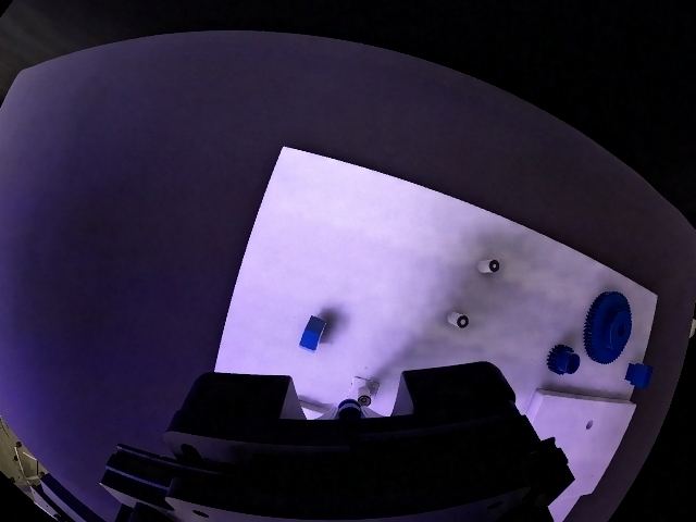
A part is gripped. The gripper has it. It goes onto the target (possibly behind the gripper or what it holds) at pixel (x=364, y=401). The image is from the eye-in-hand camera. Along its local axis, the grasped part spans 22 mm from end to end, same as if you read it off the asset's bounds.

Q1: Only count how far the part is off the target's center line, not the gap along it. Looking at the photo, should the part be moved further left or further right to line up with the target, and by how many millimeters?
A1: Further right, 8.8 mm
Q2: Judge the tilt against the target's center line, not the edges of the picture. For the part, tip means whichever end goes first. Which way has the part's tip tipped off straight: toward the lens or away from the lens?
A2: Away from the lens, by 8°.
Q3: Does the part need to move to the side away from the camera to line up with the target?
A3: No
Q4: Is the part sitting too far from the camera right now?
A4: Yes
